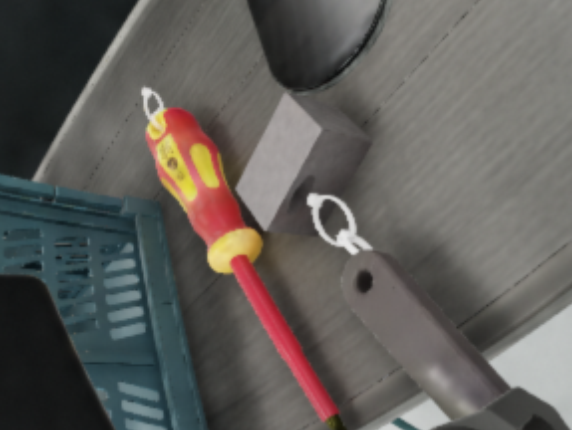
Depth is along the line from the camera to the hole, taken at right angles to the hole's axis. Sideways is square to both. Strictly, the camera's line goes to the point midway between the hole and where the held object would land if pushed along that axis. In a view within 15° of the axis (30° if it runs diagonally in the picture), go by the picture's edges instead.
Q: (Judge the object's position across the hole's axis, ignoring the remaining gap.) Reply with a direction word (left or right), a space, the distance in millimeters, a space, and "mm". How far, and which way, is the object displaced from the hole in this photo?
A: right 2.8 mm
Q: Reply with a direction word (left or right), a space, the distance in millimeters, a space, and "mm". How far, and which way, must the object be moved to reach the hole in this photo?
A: left 2.8 mm
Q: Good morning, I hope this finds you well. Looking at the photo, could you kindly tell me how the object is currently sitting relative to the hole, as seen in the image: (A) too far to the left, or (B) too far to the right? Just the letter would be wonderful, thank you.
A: B
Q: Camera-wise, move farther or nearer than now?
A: Nearer
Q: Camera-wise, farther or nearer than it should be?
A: Farther
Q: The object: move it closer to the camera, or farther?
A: Closer
